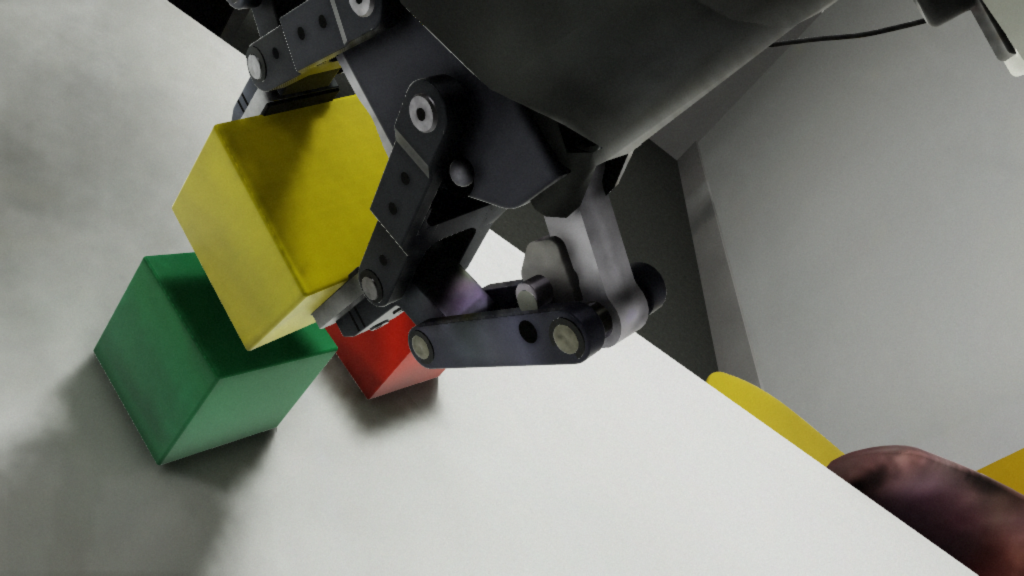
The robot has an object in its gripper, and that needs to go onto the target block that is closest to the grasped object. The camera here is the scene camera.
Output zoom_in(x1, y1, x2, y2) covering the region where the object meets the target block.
zoom_in(0, 0, 450, 450)
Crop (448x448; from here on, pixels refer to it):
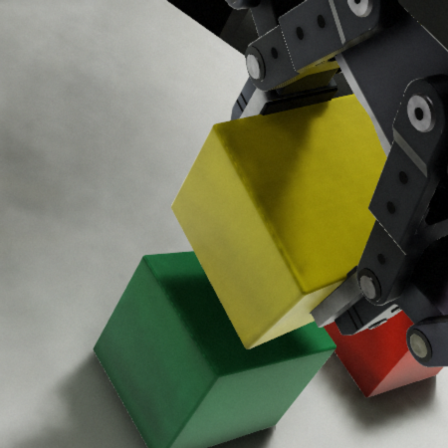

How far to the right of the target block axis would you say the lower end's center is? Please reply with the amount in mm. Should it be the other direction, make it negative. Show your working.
Lower end at [279, 252], target block at [245, 302]
Gap along the axis ≈ 24.6 mm
Pushed straight on, it lands at [246, 302]
Its miss has a component of 0.2 px to the right
Scale that way ≈ 3.11 px/mm
Offset = 0.2 / 3.11 = 0.1 mm
Answer: +0.1

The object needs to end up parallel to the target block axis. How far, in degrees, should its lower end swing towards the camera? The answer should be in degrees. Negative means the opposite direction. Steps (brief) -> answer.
If it were straight, the object would be seen about 53° from end-on
It's seen about 30° from end-on
Its rear end leans 53 - 30 = 23° nearer to the camera, so its lower end points further from the camera
Answer: +23

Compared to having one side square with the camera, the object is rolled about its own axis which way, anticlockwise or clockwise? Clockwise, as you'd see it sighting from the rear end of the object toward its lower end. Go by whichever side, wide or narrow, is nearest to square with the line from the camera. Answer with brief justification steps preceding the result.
Across its lower end, its midline runs from [243, 185] to [315, 320]
Square to the camera, that would run from [215, 201] to [340, 301]
So it's rolled about 26° clockwise
Answer: clockwise

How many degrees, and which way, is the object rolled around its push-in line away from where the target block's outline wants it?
5° counterclockwise.

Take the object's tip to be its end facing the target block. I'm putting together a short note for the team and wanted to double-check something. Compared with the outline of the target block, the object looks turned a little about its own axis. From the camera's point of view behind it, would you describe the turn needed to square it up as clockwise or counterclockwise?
Clockwise

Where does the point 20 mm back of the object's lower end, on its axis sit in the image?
[301, 227]

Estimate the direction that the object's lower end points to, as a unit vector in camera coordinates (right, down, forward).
[-0.56, 0.35, 0.76]

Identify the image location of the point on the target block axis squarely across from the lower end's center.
[278, 253]
